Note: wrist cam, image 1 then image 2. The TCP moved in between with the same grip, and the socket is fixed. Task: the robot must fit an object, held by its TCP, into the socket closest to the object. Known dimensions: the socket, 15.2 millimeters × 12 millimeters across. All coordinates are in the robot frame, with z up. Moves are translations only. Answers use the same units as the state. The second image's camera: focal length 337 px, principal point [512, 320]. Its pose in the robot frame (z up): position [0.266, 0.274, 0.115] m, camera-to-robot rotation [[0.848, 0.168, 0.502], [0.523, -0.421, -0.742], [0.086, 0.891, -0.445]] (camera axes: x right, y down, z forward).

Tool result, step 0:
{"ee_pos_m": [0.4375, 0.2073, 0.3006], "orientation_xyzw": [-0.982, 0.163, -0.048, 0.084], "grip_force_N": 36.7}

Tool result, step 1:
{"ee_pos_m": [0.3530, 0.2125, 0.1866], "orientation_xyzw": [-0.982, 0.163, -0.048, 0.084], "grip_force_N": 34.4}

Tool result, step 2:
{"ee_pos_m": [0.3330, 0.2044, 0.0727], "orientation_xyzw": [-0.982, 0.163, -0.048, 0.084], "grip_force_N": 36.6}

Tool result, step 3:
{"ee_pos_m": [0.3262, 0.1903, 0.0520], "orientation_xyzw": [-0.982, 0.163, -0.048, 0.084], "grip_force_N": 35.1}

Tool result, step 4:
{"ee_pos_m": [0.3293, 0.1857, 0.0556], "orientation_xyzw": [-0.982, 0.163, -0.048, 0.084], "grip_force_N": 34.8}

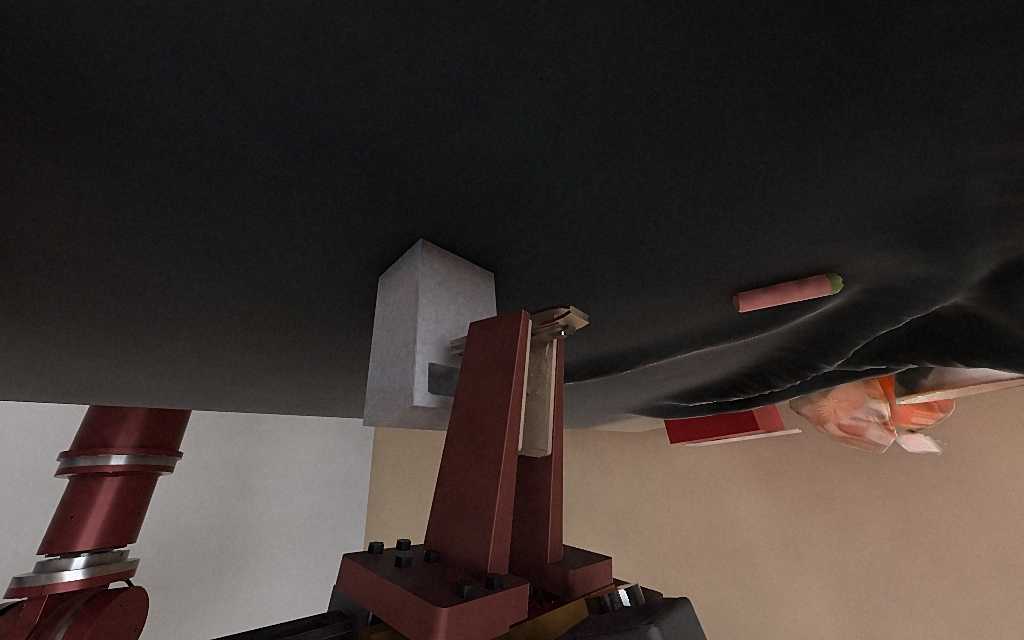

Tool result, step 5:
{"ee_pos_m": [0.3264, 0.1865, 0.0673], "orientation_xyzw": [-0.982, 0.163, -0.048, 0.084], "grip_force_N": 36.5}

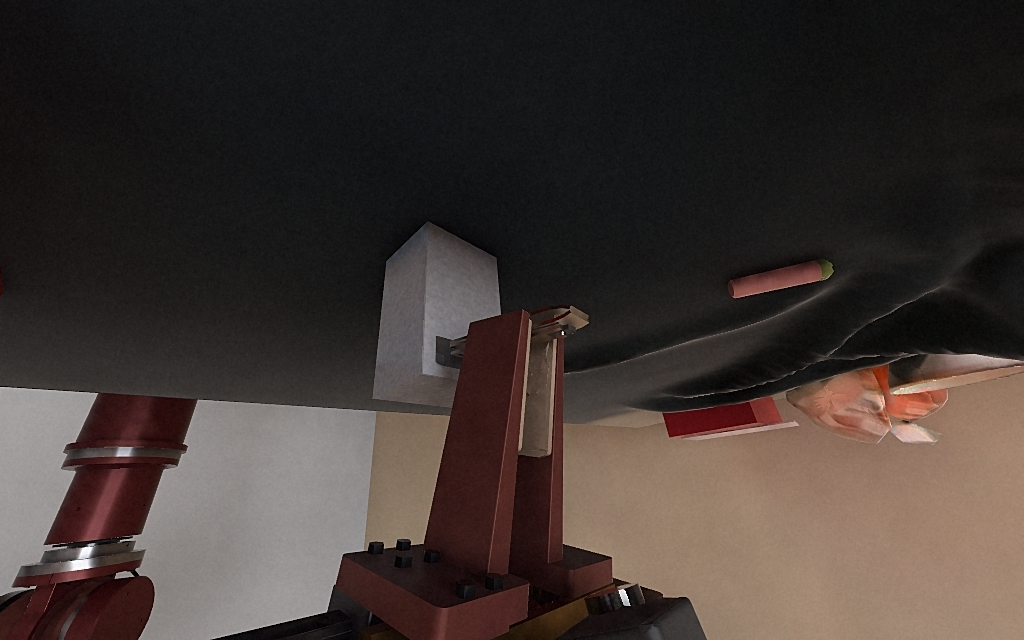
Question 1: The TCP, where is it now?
[0.3264, 0.1865, 0.0673]
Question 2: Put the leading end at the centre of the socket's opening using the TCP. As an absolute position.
[0.3252, 0.1821, 0.0672]
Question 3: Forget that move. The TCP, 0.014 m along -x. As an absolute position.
[0.3124, 0.1865, 0.0673]
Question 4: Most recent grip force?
36.5 N
